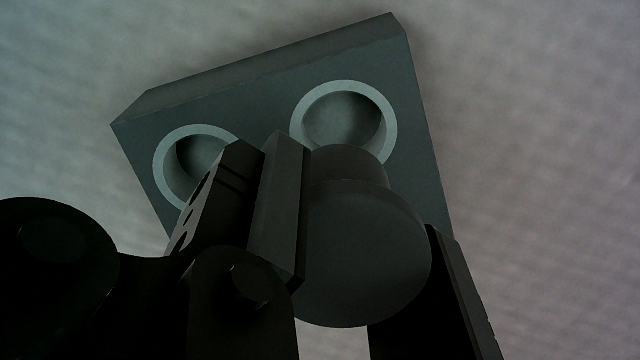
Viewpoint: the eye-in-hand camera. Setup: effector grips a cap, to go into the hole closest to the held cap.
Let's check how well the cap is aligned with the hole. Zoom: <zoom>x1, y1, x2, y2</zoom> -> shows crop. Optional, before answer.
<zoom>190, 10, 490, 310</zoom>
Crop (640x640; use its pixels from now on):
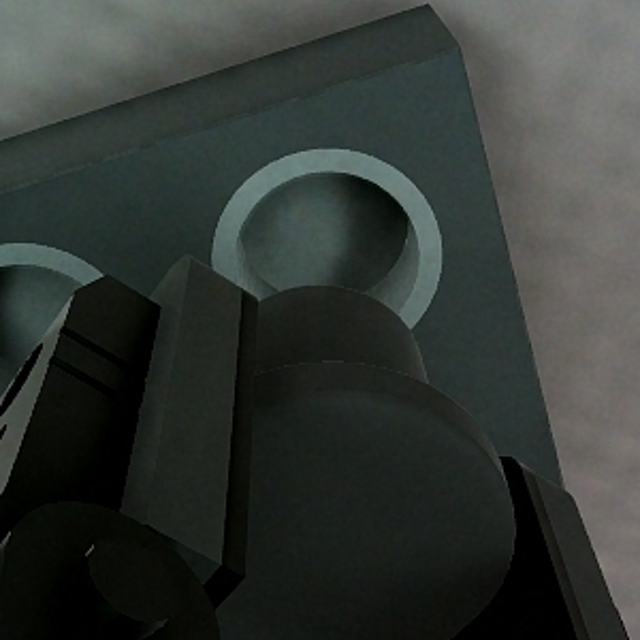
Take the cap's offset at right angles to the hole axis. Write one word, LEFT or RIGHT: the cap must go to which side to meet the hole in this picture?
RIGHT
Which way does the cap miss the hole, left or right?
left
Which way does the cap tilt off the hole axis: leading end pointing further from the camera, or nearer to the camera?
nearer
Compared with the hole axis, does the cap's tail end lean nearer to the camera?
no
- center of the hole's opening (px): [326, 261]
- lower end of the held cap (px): [316, 371]
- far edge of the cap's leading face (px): [323, 454]
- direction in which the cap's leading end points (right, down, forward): [0.00, -0.53, 0.85]
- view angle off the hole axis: 21 degrees
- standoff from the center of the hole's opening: 31.6 mm
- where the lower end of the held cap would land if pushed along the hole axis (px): [311, 259]
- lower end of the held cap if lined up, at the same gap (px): [336, 373]
